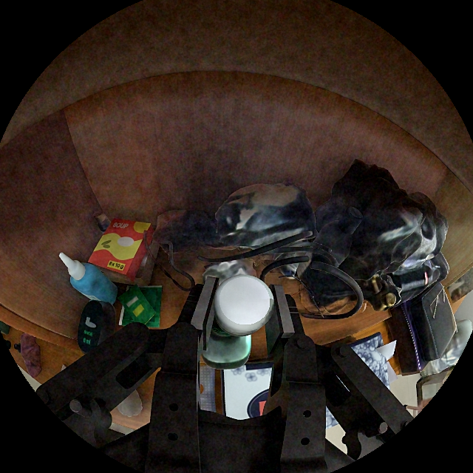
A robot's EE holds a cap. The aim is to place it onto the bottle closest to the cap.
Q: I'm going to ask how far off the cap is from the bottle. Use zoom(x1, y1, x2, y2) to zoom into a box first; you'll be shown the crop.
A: zoom(180, 270, 290, 380)
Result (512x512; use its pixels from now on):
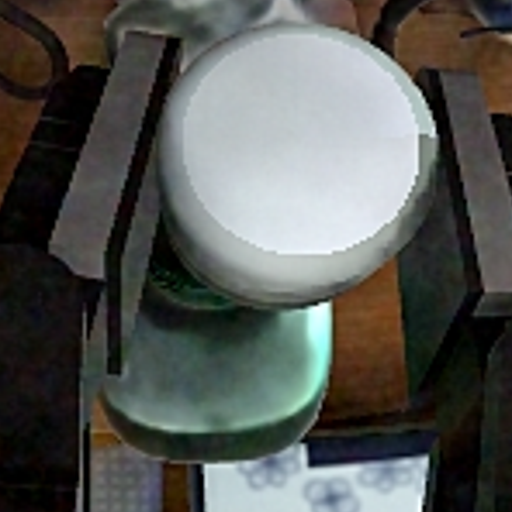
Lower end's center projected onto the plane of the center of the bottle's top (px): (274, 211)
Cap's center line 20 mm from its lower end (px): (298, 151)
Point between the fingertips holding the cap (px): (291, 140)

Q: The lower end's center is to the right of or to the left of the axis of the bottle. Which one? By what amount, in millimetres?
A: Right, 9.0 mm
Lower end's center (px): (279, 196)

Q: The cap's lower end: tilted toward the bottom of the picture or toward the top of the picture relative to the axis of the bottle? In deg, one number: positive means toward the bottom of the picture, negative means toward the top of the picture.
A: 0
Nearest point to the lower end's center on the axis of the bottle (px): (210, 197)

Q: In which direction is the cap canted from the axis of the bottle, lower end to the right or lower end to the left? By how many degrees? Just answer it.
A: Left, 1°
